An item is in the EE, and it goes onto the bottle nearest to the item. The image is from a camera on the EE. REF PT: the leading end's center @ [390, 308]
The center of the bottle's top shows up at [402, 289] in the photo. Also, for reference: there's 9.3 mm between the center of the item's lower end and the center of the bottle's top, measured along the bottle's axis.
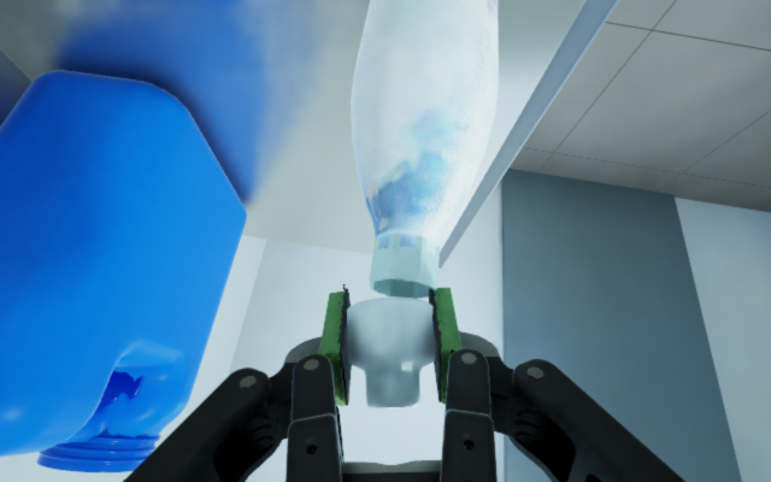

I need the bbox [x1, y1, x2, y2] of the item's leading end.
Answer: [346, 295, 433, 318]
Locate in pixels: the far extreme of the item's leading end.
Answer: [389, 318]
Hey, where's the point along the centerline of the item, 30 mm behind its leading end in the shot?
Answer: [392, 389]
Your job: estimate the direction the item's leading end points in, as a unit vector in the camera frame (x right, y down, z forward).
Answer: [-0.03, -0.91, 0.42]
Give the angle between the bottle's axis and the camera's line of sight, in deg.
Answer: 72 deg
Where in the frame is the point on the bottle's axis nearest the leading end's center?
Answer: [399, 311]
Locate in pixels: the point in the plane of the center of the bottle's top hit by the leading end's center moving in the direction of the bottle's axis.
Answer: [392, 286]
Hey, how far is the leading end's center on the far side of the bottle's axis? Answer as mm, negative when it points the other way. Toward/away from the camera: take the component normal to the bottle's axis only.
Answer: -3.2
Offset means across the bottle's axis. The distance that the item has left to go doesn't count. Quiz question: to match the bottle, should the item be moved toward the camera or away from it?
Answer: Away from it
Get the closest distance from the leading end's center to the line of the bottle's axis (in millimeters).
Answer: 5.1 mm
